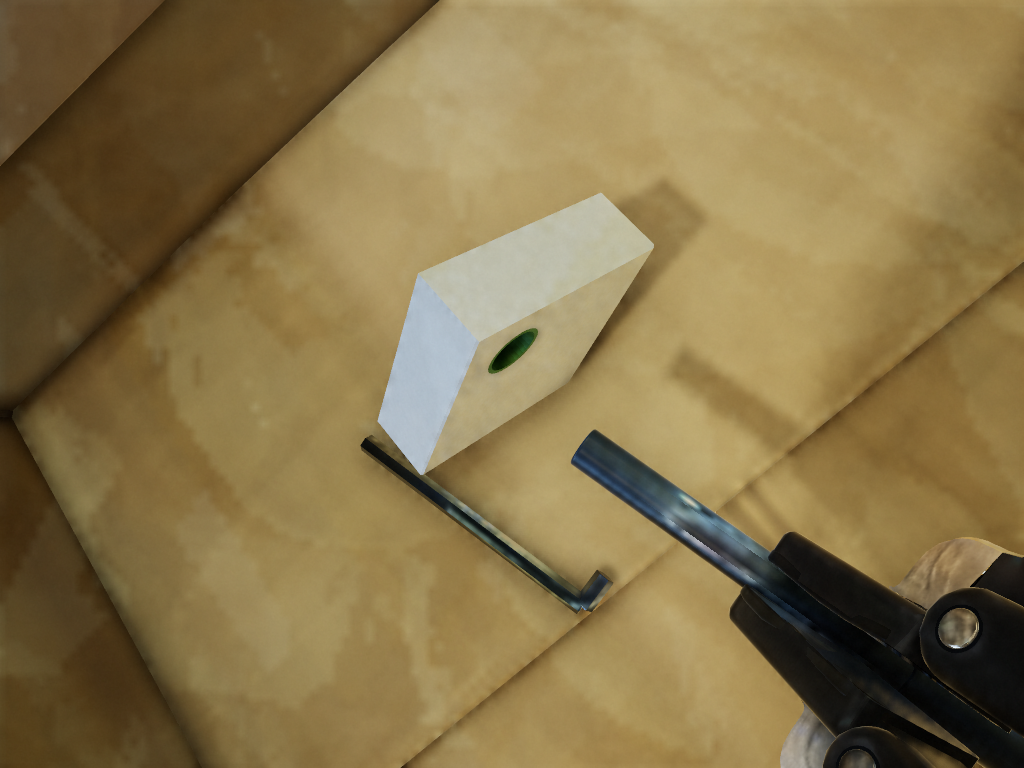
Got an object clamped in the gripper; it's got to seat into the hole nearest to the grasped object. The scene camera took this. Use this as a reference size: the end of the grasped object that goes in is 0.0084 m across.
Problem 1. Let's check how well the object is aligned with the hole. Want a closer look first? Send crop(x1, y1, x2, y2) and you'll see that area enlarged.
crop(420, 270, 730, 580)
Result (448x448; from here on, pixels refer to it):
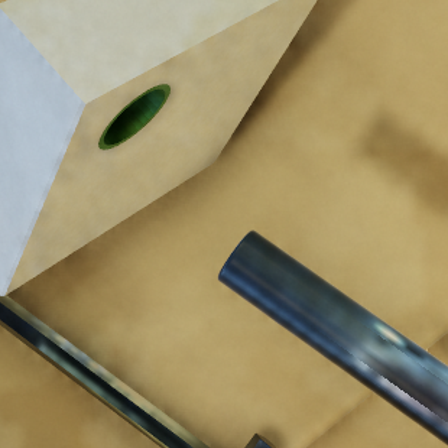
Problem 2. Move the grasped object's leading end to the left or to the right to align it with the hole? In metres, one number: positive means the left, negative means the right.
-0.002
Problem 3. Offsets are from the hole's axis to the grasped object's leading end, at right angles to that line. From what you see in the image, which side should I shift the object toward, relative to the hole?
The right
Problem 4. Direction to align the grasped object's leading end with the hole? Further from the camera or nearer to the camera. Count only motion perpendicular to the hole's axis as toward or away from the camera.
Nearer
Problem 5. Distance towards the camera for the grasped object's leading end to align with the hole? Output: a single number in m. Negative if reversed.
0.002
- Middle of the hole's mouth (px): [134, 117]
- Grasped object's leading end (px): [234, 253]
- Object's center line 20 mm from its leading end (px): [359, 342]
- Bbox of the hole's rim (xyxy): [103, 88, 165, 145]
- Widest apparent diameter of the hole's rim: 80 px
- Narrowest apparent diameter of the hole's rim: 24 px
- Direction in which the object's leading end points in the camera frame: [-0.80, -0.56, 0.22]
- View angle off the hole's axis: 73 degrees
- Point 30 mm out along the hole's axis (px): [280, 280]
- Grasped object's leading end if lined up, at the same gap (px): [245, 240]
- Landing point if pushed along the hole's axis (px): [125, 131]
